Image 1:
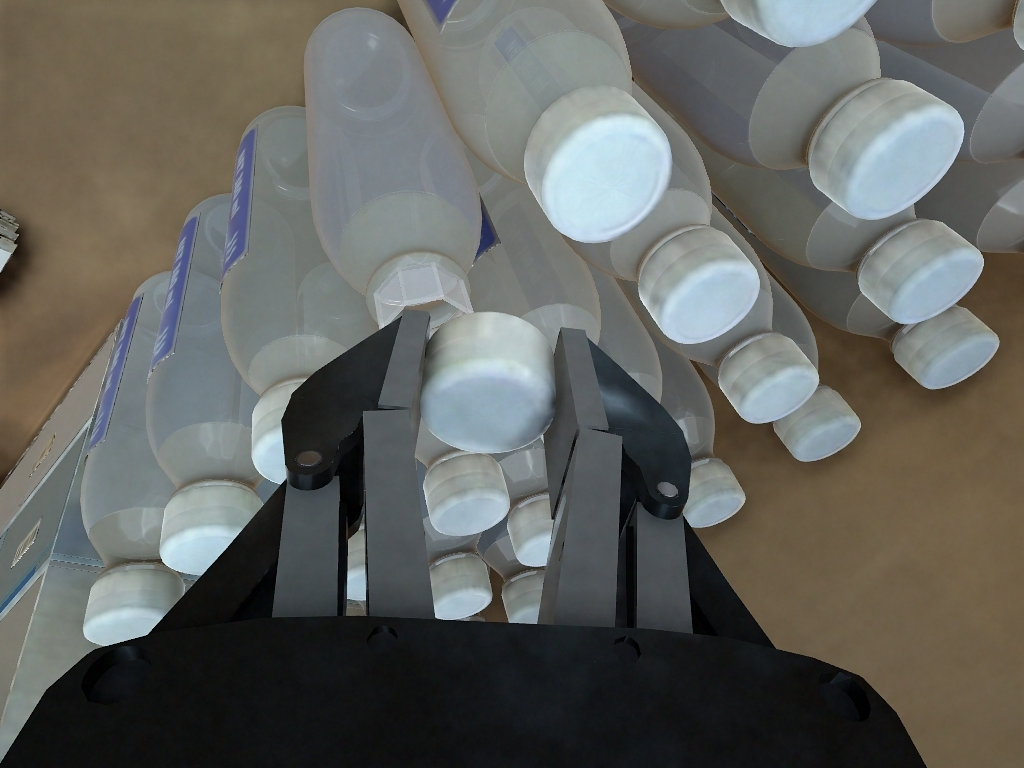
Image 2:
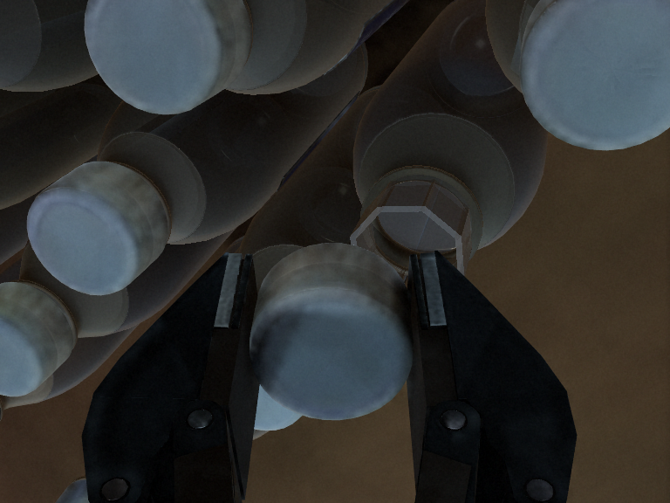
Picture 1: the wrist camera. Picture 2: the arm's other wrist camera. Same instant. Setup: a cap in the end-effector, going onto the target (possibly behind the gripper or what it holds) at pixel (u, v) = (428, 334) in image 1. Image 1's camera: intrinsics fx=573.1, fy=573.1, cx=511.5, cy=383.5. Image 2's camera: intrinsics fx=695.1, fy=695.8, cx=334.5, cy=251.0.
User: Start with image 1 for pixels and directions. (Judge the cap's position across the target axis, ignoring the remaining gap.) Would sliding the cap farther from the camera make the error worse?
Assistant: No
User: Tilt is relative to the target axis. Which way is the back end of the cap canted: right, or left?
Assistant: It's canted left.
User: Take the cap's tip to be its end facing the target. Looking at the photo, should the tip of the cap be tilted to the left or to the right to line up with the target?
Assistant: To the left.
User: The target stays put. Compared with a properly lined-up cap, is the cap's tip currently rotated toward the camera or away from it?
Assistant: The tip is rotated 4° away from the camera.
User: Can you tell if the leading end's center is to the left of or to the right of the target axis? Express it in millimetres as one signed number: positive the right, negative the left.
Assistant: 13
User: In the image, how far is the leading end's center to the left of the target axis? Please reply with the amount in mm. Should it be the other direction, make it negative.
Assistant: -13
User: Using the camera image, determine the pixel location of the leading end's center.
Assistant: [489, 360]
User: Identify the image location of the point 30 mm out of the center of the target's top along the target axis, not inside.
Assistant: [449, 418]
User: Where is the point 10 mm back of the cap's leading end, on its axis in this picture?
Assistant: [488, 390]
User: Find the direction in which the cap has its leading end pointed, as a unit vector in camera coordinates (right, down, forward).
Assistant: [0.00, -0.72, 0.69]
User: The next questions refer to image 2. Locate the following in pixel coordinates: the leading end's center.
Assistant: [333, 308]
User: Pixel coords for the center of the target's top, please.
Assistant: [406, 257]
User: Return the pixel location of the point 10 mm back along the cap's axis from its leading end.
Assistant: [332, 336]
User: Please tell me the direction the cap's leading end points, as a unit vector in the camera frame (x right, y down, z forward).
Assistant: [0.03, -0.48, 0.88]
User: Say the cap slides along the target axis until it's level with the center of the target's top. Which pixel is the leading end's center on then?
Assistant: [353, 269]
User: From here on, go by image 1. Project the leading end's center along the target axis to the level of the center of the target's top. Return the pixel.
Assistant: [474, 317]
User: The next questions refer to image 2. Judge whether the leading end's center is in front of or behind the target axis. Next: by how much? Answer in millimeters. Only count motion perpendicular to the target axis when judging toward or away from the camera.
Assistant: 9 mm behind
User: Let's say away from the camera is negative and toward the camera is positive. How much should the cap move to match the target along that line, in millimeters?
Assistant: +9 mm
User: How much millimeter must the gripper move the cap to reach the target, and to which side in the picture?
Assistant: 10 mm to the right
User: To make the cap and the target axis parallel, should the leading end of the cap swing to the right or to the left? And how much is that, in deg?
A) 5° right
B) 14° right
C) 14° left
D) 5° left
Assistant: B
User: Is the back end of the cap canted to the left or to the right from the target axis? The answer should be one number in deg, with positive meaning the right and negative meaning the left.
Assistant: 14
